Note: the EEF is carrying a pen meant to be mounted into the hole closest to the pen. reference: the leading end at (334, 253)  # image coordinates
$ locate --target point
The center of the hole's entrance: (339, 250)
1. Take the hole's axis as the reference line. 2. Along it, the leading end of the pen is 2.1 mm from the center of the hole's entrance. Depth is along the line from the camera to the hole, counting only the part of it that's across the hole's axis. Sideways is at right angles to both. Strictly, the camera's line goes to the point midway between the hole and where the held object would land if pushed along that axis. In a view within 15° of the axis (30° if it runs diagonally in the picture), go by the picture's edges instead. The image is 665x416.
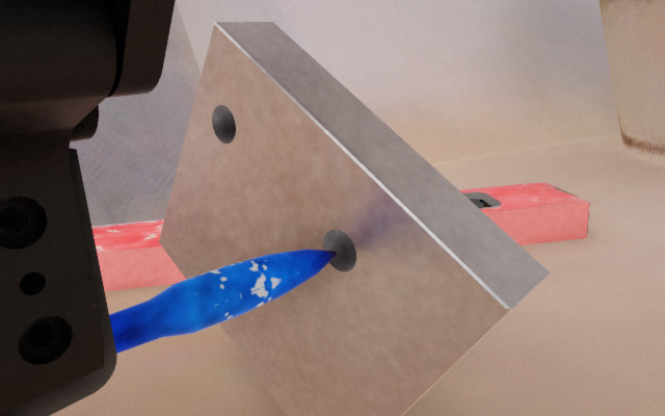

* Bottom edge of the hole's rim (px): (349, 271)
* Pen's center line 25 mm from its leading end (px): (262, 279)
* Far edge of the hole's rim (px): (325, 257)
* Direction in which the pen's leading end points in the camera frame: [0.67, -0.18, 0.72]
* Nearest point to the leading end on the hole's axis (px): (334, 253)
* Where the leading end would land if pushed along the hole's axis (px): (340, 250)
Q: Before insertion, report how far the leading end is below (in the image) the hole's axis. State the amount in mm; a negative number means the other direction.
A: 0
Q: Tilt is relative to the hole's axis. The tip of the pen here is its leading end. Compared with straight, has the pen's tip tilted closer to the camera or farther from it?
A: Farther from the camera.
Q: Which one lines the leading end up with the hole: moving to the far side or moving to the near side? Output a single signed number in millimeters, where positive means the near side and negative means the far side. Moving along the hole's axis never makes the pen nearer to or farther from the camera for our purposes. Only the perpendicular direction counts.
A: 0
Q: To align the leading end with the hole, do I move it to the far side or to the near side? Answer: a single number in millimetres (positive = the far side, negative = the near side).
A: 0
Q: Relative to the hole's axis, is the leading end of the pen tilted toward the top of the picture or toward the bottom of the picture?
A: Down
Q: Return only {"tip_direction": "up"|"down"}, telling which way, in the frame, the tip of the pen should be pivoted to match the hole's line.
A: {"tip_direction": "up"}
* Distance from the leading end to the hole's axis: 0 mm
